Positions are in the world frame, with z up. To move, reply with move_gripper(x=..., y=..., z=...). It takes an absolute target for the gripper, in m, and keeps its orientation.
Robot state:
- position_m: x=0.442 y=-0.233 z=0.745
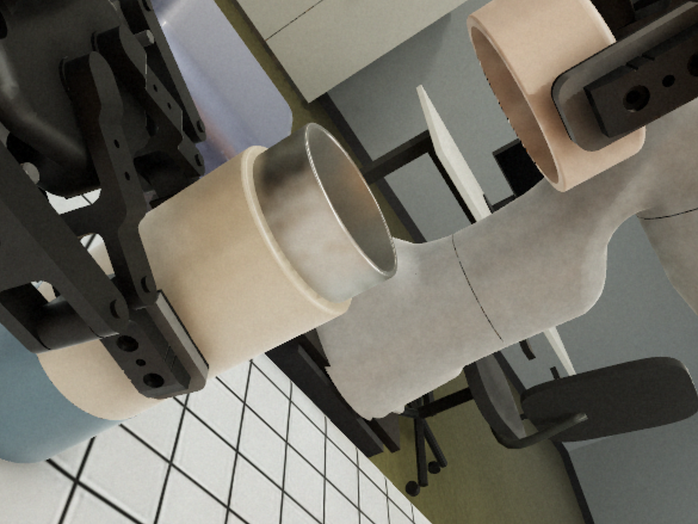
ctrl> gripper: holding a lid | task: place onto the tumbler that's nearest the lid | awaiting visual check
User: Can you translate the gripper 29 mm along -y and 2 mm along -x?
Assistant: move_gripper(x=0.440, y=-0.262, z=0.745)
